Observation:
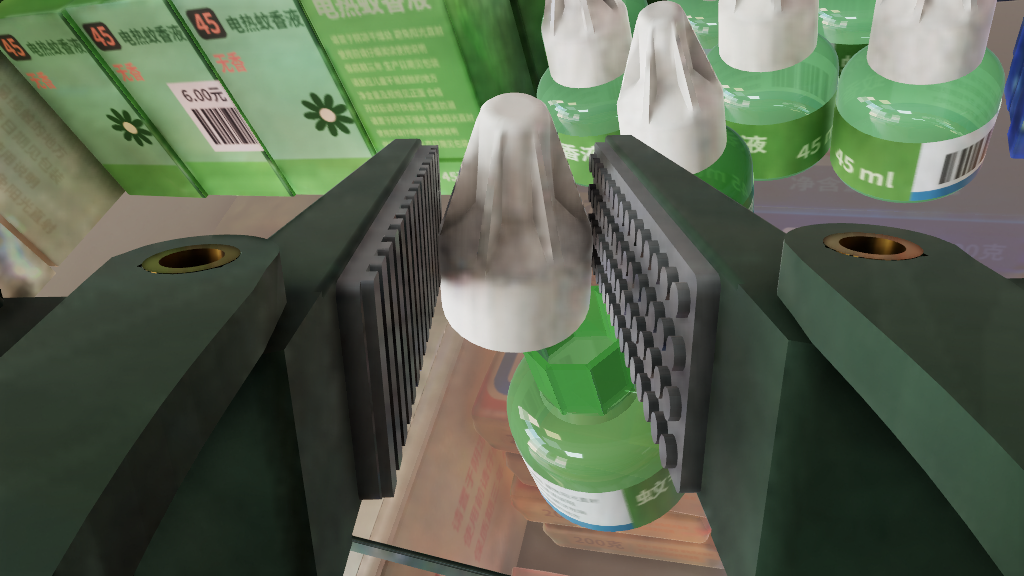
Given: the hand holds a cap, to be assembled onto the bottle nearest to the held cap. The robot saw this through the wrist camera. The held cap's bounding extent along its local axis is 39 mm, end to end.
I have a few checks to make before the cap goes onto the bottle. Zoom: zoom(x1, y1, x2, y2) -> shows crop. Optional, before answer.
zoom(340, 10, 770, 440)
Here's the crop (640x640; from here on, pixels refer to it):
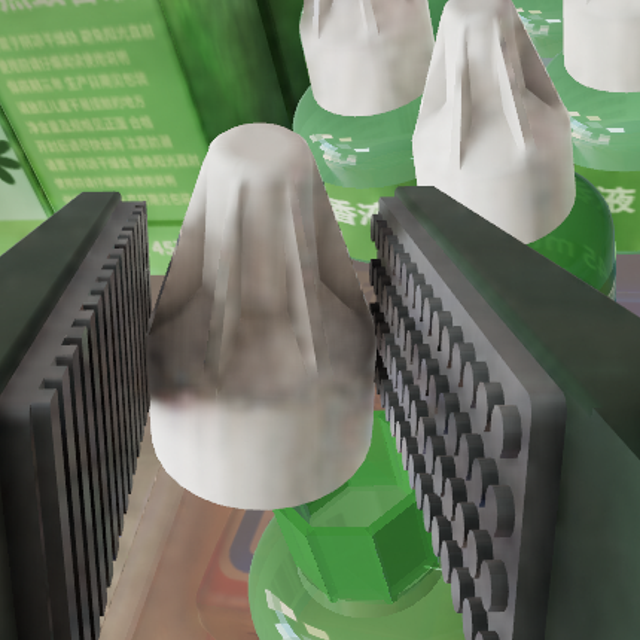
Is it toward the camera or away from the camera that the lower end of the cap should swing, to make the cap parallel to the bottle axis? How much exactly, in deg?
away, 1°
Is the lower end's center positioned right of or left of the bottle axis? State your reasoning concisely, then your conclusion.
Lower end at (261, 427), bottle at (346, 470)
Gap along the axis ≈ 11.0 mm
Pushed straight on, it lands at (282, 480)
Its miss has a component of 63.4 px left
Scale that way ≈ 7.68 px/mm
Offset = 63.4 / 7.68 = 8.3 mm
=> left
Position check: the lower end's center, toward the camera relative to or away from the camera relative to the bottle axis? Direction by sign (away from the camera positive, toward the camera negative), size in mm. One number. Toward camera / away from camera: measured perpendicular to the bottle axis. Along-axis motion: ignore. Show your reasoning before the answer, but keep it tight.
Lower end at (261, 427), bottle at (346, 470)
Gap along the axis ≈ 11.0 mm
Pushed straight on, it lands at (282, 480)
Its miss has a component of 11.9 px away from the camera
Scale that way ≈ 5.99 px/mm
Offset = 11.9 / 5.99 = 2.0 mm
=> 2.0
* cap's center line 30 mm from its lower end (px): (259, 222)
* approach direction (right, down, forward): [0.25, 0.64, 0.73]
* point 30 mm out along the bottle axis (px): (294, 305)
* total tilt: 15°
